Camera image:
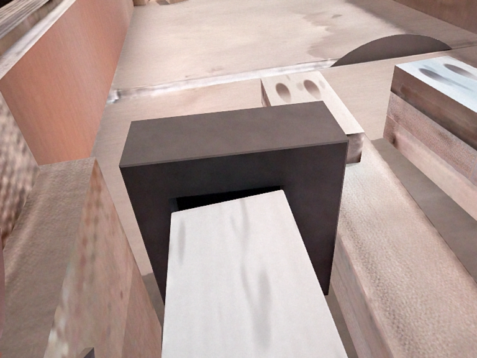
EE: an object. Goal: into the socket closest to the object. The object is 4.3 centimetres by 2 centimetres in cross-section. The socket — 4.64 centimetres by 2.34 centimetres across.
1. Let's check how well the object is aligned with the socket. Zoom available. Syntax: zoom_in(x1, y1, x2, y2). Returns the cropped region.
zoom_in(70, 78, 350, 358)
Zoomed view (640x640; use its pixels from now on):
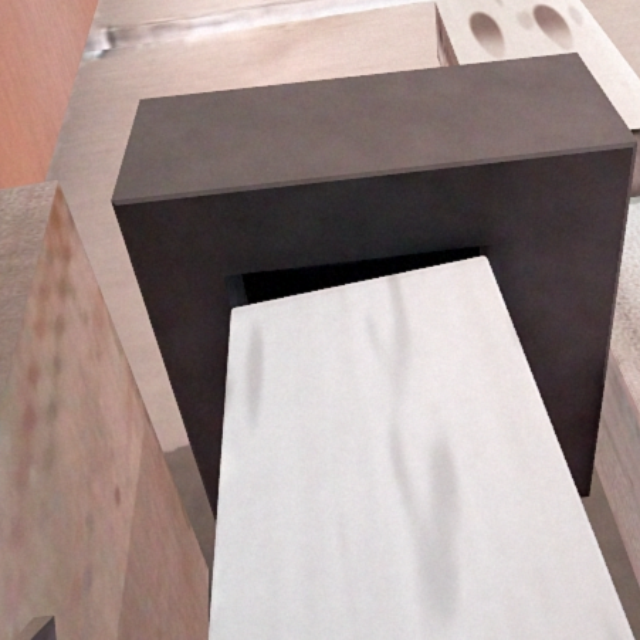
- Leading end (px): [369, 326]
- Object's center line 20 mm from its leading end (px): [382, 410]
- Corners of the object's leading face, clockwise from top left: [230, 307], [486, 253], [498, 344], [261, 394]
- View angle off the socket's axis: 42 degrees
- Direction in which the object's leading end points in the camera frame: [-0.11, -0.53, 0.84]
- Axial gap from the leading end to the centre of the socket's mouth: 3.9 mm
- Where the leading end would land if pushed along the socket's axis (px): [367, 311]
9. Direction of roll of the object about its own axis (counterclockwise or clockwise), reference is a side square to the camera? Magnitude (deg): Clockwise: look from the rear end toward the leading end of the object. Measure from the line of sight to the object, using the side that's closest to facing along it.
4 degrees counterclockwise
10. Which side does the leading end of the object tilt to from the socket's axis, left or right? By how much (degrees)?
1 degree left
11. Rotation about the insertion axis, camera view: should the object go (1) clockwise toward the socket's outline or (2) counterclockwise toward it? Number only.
1
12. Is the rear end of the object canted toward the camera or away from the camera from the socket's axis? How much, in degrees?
4 degrees toward
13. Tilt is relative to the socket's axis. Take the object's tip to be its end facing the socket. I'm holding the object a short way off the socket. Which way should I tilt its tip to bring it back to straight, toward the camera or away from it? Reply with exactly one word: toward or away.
toward
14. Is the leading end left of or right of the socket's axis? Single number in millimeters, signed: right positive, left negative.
-0.2
